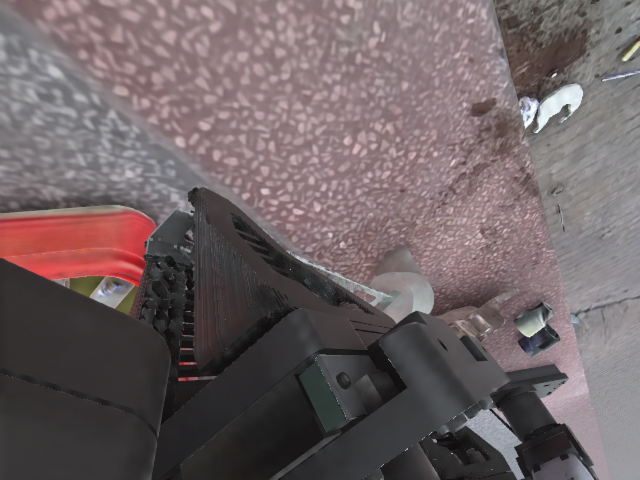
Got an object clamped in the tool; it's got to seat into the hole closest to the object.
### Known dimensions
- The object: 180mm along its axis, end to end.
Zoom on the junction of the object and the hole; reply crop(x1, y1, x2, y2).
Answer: crop(320, 250, 420, 350)
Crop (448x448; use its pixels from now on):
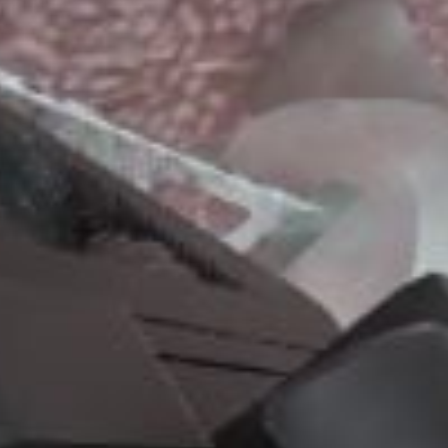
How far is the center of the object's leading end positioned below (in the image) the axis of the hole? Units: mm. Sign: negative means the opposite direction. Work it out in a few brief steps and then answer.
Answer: Leading end at (268, 243), hole at (307, 222)
Gap along the axis ≈ 6.9 mm
Pushed straight in, it lands at (290, 240)
Its miss has a component of 15.1 px down in the image
Scale that way ≈ 6.22 px/mm
Offset = 15.1 / 6.22 = 2.4 mm
So: 2.4
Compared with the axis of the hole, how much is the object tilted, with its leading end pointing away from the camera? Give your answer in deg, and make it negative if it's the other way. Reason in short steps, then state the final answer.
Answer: Leading end at (268, 243)
30 mm back along its center line: (189, 215)
If it were straight, that would be at (164, 258)
The difference has a component of 27.4 px closer to the camera
At about 5.69 px/mm, that's 27.4 / 5.69 = 4.8 mm
Its back end leans asin(4.8 / 30) = 9° that way, so its leading end points farther from the camera
So: 9
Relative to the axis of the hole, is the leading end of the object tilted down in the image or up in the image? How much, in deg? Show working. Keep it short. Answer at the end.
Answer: Leading end at (268, 243)
30 mm back along its center line: (189, 215)
If it were straight, that would be at (164, 258)
The difference has a component of 39.2 px up in the image
At about 6.94 px/mm, that's 39.2 / 6.94 = 5.6 mm
Its back end leans asin(5.6 / 30) = 11° that way, so its leading end points down in the image
So: down, 11°
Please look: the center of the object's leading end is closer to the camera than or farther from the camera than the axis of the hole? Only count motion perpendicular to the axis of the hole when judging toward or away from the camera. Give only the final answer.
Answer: farther
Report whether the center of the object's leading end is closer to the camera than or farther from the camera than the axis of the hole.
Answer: farther
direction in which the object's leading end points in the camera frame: [0.52, 0.28, 0.81]
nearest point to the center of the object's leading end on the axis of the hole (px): (286, 225)
